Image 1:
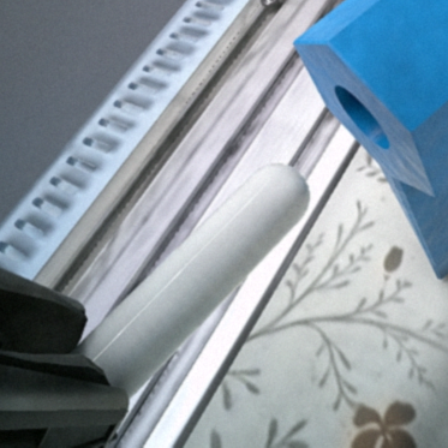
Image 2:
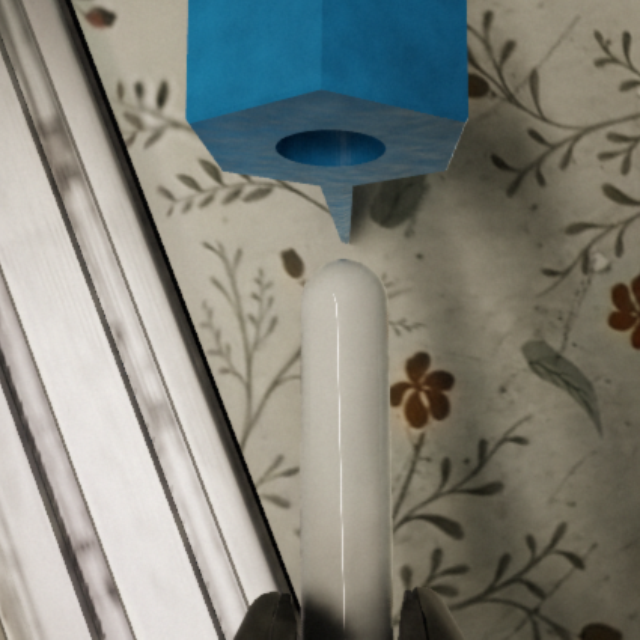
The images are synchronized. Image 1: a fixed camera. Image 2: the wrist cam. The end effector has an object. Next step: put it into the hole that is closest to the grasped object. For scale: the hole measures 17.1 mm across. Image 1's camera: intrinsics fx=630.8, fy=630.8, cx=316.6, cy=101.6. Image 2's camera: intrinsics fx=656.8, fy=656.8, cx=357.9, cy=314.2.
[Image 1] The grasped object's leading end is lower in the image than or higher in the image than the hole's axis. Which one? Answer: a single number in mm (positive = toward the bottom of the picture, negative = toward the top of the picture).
0.6
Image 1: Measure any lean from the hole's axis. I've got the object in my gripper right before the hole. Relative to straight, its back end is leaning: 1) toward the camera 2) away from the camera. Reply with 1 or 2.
2
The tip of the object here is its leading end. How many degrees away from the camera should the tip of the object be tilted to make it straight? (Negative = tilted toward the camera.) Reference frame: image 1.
5.7°
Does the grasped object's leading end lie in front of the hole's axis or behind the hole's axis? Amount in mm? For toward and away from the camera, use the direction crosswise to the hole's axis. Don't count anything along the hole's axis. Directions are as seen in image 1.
2.6 mm in front
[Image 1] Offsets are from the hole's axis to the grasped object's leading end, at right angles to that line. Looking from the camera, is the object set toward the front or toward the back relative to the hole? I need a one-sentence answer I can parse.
It is set toward the front.
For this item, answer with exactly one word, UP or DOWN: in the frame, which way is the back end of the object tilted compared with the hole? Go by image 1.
DOWN
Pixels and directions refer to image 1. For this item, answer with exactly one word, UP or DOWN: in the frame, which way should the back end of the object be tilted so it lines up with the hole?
UP
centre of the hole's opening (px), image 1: (361, 117)
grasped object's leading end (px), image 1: (300, 172)
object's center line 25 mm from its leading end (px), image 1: (210, 263)
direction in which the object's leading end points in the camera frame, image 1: [0.70, -0.70, 0.10]
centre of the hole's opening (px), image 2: (330, 149)
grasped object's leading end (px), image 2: (344, 258)
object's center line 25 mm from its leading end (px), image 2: (345, 422)
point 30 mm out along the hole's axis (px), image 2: (330, 342)
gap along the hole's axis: 17.5 mm
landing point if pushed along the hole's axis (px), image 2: (344, 146)
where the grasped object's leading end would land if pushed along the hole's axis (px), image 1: (365, 117)
